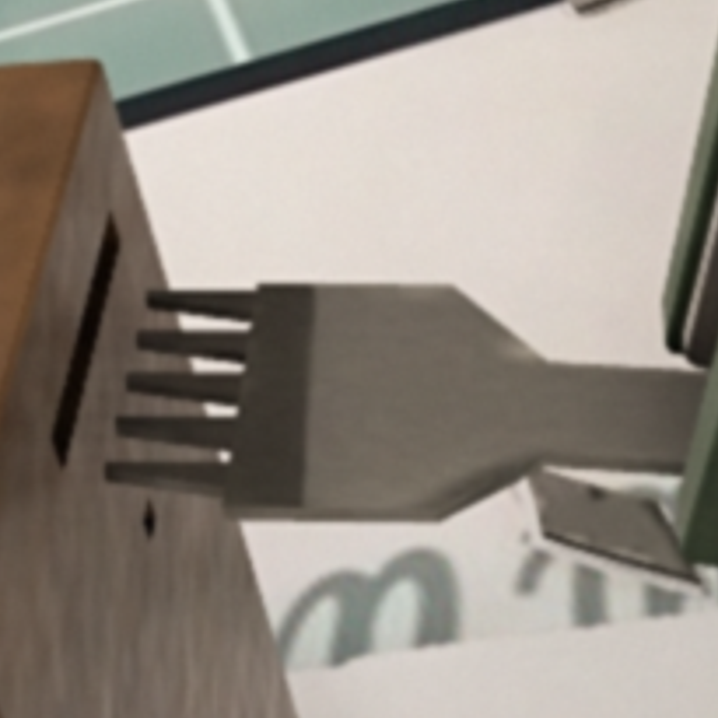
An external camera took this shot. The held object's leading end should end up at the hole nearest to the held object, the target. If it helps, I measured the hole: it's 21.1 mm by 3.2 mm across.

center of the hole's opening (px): (87, 334)
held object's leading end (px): (121, 382)
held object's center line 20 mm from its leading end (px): (427, 401)
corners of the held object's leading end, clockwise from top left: (137, 288), (139, 300), (105, 483), (103, 471)
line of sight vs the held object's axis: 80°
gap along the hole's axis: 2 mm
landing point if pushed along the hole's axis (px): (100, 382)
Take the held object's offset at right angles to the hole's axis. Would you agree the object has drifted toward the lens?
No
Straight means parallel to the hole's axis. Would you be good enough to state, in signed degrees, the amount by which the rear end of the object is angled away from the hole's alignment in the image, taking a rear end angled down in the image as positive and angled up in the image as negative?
+5°
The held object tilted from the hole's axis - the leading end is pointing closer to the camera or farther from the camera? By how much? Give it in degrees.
7° closer
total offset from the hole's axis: 4 mm
